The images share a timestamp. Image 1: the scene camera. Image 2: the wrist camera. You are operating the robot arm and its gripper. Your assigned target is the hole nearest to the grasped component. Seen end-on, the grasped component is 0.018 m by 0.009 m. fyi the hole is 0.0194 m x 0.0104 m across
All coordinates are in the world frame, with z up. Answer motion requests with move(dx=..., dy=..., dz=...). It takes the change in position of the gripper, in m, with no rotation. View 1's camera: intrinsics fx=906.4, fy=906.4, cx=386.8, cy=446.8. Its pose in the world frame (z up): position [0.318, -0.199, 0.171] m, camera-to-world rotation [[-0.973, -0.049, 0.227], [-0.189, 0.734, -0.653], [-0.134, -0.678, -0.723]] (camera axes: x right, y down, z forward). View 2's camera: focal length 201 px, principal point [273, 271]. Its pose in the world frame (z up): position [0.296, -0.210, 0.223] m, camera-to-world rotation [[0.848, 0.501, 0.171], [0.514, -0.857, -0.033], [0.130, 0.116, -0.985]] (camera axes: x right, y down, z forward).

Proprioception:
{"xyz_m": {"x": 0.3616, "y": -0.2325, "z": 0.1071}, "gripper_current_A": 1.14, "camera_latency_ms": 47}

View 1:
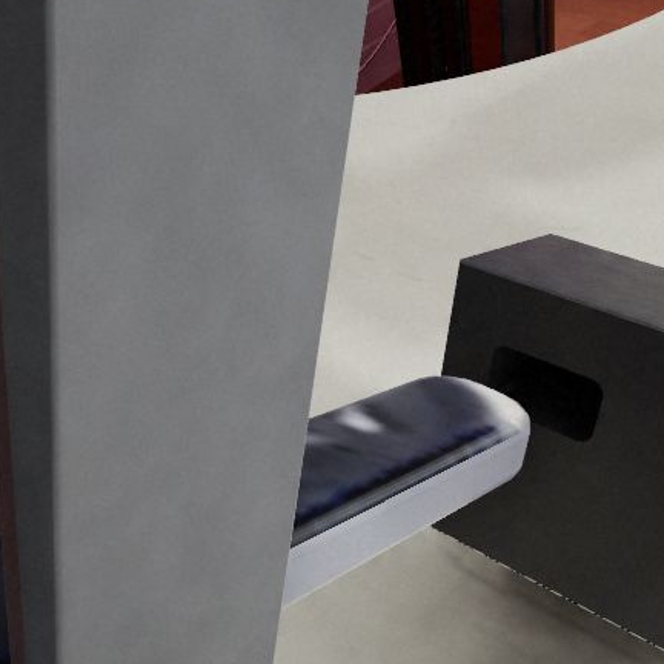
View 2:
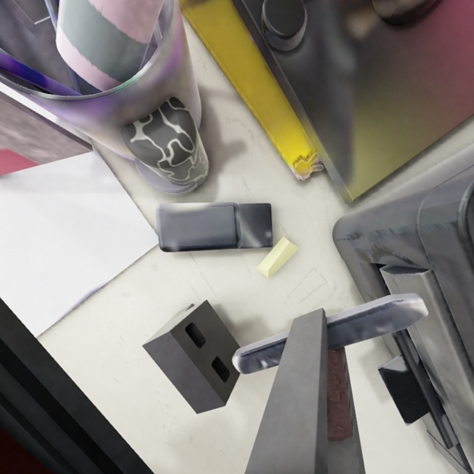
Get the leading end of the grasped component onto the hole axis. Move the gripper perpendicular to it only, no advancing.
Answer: move(dx=0.0020, dy=0.0002, dz=-0.0025)
